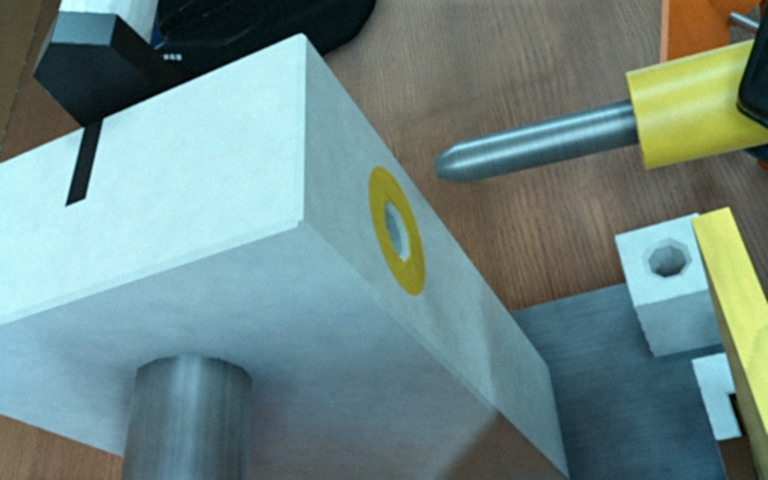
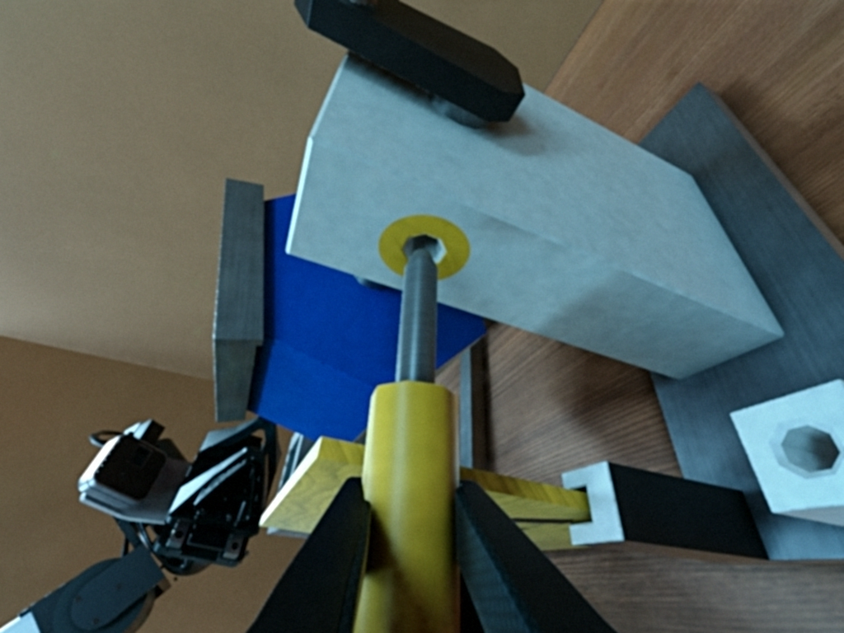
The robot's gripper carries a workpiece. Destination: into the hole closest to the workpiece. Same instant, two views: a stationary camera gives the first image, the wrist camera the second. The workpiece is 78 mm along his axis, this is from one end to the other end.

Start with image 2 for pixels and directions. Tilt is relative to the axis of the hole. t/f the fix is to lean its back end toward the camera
true

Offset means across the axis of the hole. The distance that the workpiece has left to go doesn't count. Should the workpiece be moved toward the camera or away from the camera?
away from the camera

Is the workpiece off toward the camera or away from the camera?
toward the camera
